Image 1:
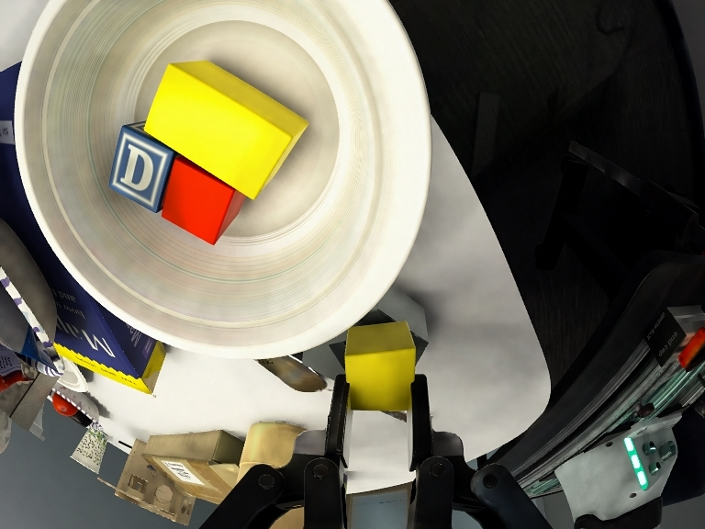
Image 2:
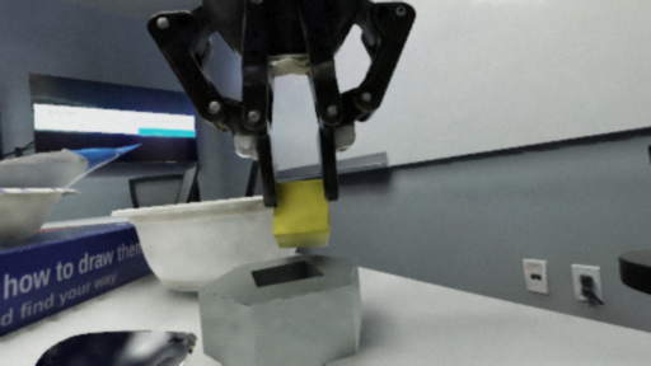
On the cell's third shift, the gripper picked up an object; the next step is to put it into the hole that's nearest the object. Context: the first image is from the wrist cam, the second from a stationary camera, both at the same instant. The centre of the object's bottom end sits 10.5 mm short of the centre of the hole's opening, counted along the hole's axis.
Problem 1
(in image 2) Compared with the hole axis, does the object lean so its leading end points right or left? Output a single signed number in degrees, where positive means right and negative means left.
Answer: -4
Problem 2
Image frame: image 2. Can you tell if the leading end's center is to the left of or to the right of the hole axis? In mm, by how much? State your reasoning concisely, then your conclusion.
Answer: Leading end at x=302, y=241, hole at x=284, y=272
Gap along the axis ≈ 10.5 mm
Pushed straight in, it lands at x=304, y=261
Its miss has a component of 20.6 px right
Scale that way ≈ 2.04 px/mm
Offset = 20.6 / 2.04 = 10.1 mm
Final answer: 10.1 mm right
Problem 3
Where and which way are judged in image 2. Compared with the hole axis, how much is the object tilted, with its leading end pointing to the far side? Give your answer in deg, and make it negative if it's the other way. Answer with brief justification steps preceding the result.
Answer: If it were straight, the object would be seen about 80° from end-on
It's seen about 105° from end-on
Its rear end leans 105 - 80 = 25° to the far side, so its leading end points to the near side
Final answer: -25
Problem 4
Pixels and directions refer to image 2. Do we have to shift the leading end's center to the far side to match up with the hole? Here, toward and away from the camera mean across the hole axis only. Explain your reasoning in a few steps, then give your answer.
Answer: Image 2: leading end at x=302, y=241, hole at x=284, y=272
Image 1: leading end at x=377, y=351, hole at x=361, y=356
Let g be the gap along the axis, d the offset away from image 2's camera, and s the offset to the right in image 2
s ≈ 10.1 mm
In image 2 it looks 14.5 mm out along the axis: 0.97 g + 0.26 d - 0.01 s = 14.5
In image 1 it looks -2.8 mm out along the axis: 0.8 g - 0.59 d - 0.08 s = -2.8
Solving: g = 10.4 mm, d = 17.4 mm
Final answer: No
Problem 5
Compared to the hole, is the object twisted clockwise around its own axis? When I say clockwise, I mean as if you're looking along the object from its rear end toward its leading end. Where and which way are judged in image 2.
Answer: Yes
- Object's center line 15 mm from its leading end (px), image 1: x=379, y=366
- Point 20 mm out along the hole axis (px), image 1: x=359, y=386
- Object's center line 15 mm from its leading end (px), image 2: x=301, y=214
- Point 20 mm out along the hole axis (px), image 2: x=280, y=229
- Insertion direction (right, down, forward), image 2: [0.10, 1.00, -0.02]
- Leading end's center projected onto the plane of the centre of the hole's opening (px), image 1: x=378, y=334
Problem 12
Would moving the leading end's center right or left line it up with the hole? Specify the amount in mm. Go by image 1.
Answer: 8.2 mm left
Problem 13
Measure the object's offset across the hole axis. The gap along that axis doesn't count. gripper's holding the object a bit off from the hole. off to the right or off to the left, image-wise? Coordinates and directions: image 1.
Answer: to the right
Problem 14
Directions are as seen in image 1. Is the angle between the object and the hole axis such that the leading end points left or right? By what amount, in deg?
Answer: 2 deg left
